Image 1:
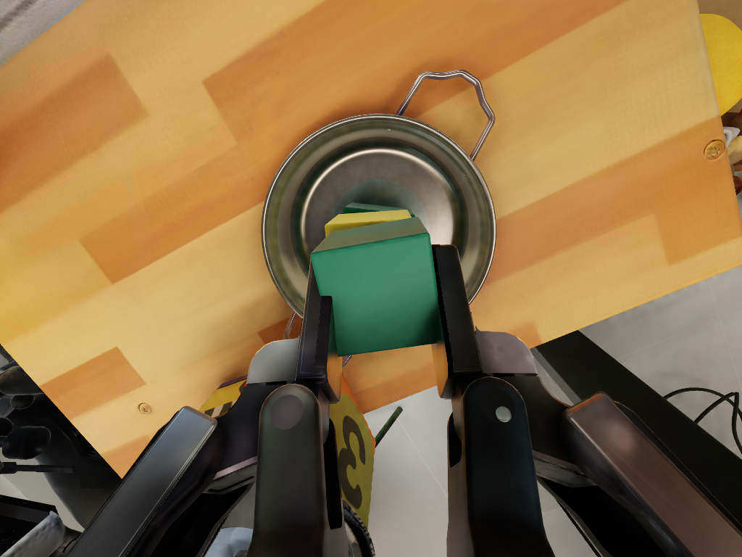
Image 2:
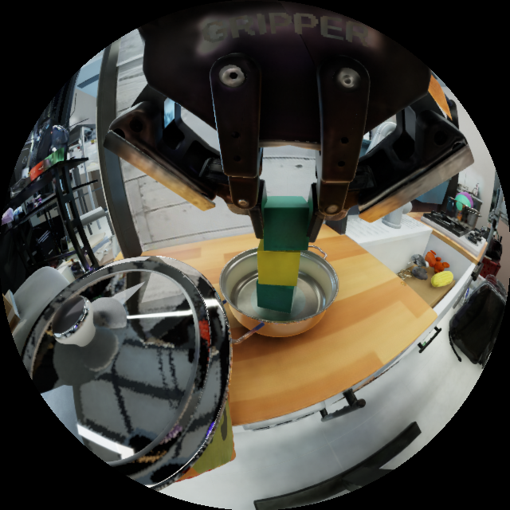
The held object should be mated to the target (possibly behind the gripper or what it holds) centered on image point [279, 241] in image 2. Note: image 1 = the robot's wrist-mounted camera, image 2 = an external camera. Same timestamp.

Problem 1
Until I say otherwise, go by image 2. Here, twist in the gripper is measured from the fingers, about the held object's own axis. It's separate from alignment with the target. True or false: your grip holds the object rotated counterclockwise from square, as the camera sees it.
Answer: True

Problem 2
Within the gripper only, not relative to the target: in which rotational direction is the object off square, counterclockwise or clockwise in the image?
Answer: Counterclockwise

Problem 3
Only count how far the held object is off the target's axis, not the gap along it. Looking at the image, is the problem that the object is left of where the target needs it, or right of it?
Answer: It's right of it.

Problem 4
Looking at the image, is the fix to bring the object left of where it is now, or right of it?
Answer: The fix is to bring it left.

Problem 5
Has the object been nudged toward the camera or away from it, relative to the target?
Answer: Toward it

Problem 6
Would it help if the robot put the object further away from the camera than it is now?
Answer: Yes

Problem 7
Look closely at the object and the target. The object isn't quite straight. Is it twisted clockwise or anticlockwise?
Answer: anticlockwise
